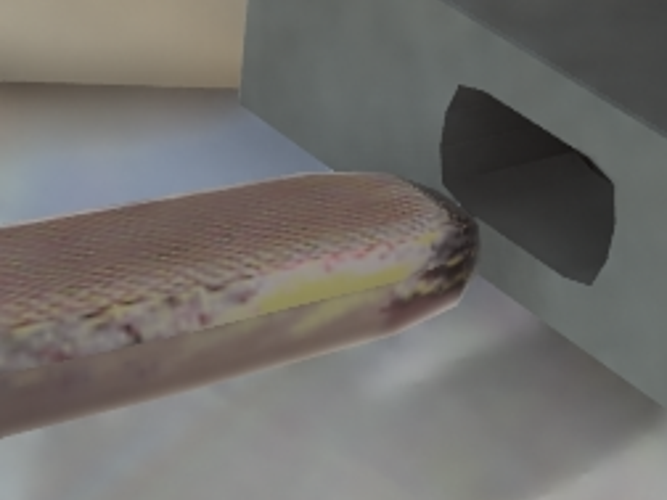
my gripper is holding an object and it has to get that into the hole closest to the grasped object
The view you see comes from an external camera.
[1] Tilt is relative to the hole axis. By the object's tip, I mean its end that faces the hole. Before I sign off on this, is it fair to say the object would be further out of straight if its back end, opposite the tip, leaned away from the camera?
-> Yes
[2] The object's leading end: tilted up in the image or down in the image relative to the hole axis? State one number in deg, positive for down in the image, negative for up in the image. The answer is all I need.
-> 4.1
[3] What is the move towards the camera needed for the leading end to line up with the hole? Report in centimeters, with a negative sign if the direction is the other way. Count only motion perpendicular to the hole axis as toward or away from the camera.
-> 0.2
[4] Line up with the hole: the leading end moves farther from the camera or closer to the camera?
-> Closer
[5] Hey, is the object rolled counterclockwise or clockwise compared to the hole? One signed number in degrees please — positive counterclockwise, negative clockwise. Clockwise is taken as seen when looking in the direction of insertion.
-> 9.1
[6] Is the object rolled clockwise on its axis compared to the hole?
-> No
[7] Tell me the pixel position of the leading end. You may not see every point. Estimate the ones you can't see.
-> (453, 230)
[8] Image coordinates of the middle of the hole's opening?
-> (524, 184)
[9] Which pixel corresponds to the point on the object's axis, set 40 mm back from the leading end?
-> (18, 317)
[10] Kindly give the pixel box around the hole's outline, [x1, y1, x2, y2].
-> [440, 87, 615, 282]
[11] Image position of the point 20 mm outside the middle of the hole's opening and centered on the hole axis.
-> (367, 225)
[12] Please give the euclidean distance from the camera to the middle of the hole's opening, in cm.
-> 15.6 cm
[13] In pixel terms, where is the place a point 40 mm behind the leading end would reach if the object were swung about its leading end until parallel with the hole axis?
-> (62, 341)
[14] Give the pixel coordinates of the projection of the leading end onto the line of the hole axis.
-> (456, 202)
